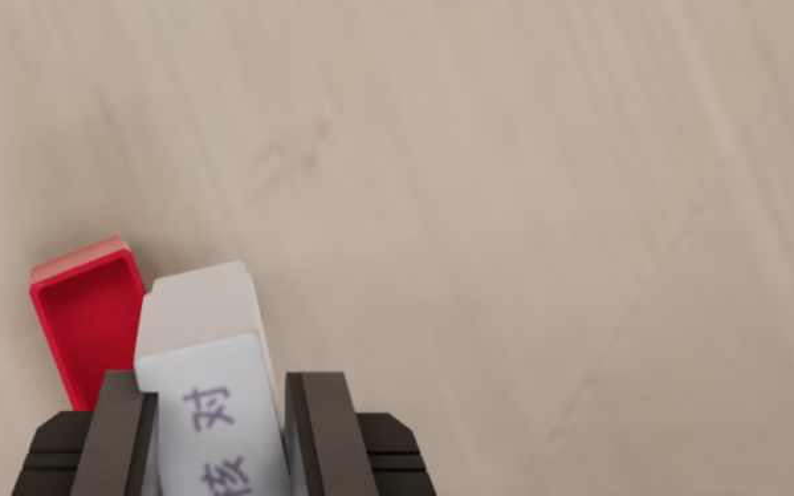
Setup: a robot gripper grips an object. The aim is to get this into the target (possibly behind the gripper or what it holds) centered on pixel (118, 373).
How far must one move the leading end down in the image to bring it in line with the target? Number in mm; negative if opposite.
0

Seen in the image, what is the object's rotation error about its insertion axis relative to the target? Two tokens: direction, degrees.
clockwise 8

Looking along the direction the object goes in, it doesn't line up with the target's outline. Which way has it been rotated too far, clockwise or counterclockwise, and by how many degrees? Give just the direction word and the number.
clockwise 8

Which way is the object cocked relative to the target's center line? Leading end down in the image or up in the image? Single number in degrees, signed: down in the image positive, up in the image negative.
0

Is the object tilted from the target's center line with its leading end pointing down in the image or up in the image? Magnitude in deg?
0°

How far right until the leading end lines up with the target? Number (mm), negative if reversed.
-16

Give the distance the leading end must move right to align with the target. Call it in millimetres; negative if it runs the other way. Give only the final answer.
-16

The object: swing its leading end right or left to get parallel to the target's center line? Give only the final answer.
Left

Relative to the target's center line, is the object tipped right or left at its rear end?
Left
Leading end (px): [221, 374]
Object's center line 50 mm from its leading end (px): [225, 461]
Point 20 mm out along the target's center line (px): [126, 402]
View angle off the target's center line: 12°
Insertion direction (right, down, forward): [-0.14, 0.02, 0.99]

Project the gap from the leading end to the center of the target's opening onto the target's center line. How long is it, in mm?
Can't tell exactly when looking along the axis: about 0 to 22 mm. A look from the side would help.
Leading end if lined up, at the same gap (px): [119, 378]
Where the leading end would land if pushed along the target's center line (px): [218, 369]
